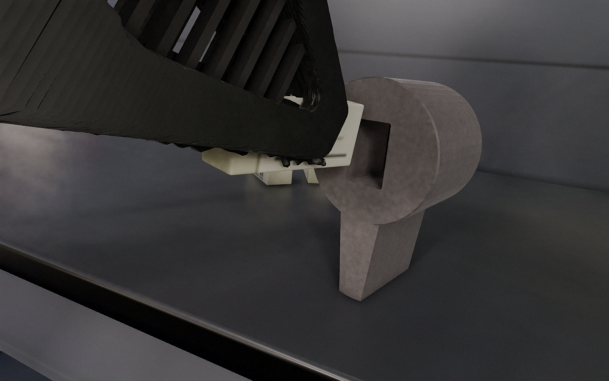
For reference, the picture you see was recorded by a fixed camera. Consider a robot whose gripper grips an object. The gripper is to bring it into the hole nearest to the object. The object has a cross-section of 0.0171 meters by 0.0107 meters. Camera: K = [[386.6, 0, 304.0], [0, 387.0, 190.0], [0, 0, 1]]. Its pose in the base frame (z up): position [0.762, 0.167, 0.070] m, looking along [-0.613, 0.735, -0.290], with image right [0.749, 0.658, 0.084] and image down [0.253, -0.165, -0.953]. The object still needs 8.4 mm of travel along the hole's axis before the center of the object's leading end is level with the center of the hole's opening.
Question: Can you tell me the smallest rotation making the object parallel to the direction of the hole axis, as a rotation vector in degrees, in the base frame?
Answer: [4, 0, 1]
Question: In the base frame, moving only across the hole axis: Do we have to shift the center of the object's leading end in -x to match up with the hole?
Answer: no
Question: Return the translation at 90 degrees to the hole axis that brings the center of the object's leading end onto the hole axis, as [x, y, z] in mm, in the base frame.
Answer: [3.8, 0.0, -6.4]
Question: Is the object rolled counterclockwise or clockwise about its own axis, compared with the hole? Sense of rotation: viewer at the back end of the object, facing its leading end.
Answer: clockwise
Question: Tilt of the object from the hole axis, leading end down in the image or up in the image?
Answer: down
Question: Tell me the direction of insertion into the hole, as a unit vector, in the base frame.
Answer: [0.00, 1.00, 0.00]
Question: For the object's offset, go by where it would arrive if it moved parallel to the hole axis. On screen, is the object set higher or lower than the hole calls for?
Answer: higher
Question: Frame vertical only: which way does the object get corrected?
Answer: Toward the bottom
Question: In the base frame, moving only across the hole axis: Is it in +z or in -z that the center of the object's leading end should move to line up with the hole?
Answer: -z
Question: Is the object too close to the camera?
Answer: No.
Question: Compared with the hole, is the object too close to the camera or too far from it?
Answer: Too far
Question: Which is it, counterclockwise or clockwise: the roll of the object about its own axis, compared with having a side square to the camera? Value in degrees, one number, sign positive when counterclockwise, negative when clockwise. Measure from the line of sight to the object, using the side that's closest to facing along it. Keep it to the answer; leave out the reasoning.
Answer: -13
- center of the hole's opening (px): [366, 153]
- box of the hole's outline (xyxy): [345, 117, 391, 190]
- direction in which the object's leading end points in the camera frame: [0.67, -0.10, 0.74]
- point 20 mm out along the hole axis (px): [325, 160]
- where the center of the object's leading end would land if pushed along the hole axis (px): [358, 129]
